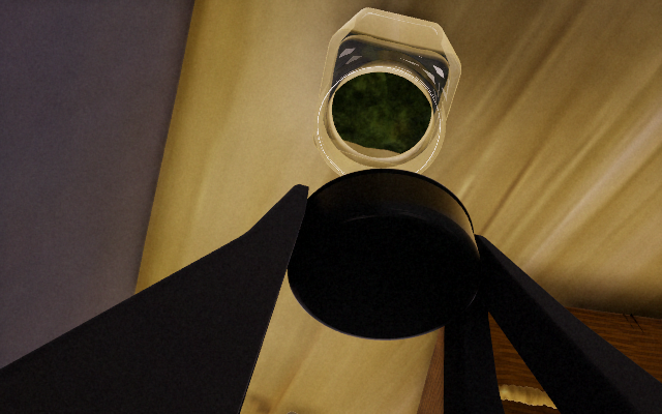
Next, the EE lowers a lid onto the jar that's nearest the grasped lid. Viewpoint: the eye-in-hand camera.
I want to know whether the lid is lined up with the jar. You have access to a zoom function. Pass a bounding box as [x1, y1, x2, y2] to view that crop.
[270, 0, 660, 390]
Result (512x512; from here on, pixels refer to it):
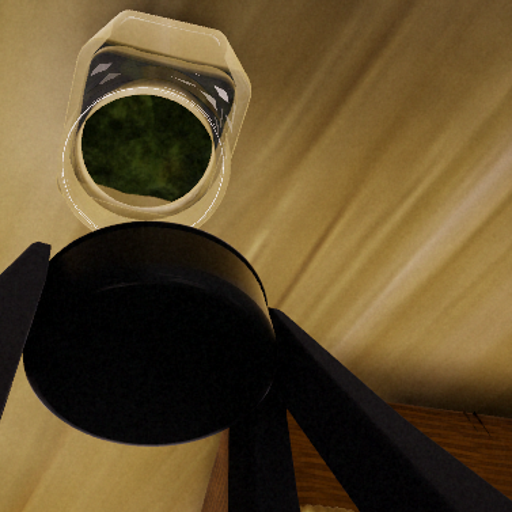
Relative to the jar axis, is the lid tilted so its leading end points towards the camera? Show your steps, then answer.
If it were straight, the lid would be seen about 35° from end-on
It's seen about 42° from end-on
Its tail end leans 42 - 35 = 7° away from the camera, so its leading end points towards the camera
Final answer: Yes
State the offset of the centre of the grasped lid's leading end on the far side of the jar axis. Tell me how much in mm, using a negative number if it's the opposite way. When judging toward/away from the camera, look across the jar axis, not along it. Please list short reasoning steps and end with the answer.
Leading end at (145, 319), jar at (142, 171)
Gap along the axis ≈ 28.5 mm
Pushed straight on, it lands at (151, 248)
Its miss has a component of 76.1 px away from the camera
Scale that way ≈ 4.12 px/mm
Offset = 76.1 / 4.12 = 18.5 mm
Final answer: 18.5
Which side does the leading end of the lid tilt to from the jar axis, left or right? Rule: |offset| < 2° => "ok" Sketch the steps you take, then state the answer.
Leading end at (145, 319)
10 mm back along its center line: (146, 358)
If it were straight, that would be at (142, 353)
The difference has a component of 4.5 px right
At about 5.89 px/mm, that's 4.5 / 5.89 = 0.8 mm
Its tail end leans asin(0.8 / 10) = 5° that way, so its leading end points left
Final answer: Left
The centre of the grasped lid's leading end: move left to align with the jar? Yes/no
Yes
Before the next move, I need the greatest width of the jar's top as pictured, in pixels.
175
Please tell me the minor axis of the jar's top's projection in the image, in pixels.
167
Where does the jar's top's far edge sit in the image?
(133, 248)
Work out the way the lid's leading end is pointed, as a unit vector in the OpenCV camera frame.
[0.08, -0.60, 0.80]
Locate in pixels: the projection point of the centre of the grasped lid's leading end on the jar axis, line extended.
(132, 228)
